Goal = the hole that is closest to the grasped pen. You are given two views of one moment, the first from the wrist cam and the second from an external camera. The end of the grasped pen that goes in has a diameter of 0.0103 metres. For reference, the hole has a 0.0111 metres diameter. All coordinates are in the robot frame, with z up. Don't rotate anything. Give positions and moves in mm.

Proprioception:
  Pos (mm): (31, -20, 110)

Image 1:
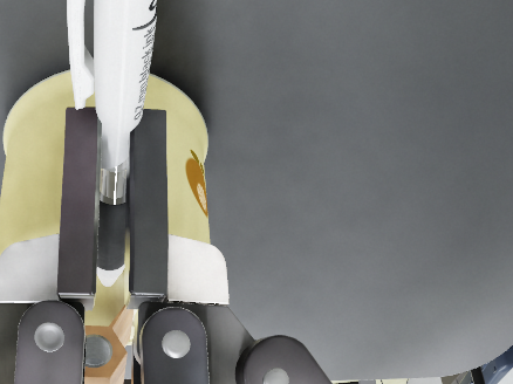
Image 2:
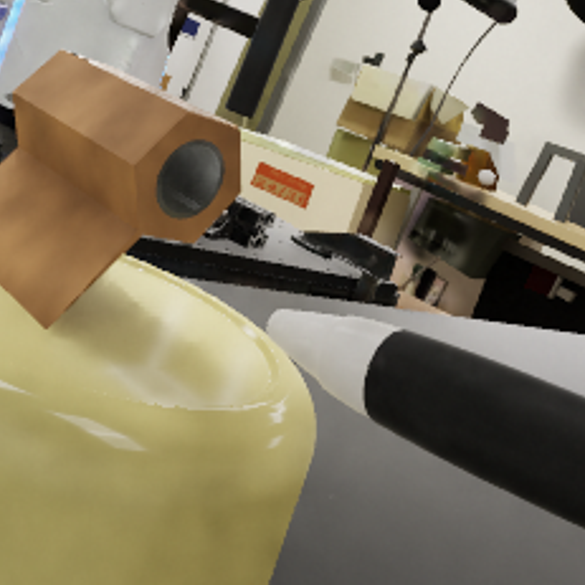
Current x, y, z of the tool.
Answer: (31, -20, 110)
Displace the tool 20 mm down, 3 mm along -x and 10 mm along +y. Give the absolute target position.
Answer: (28, -10, 90)
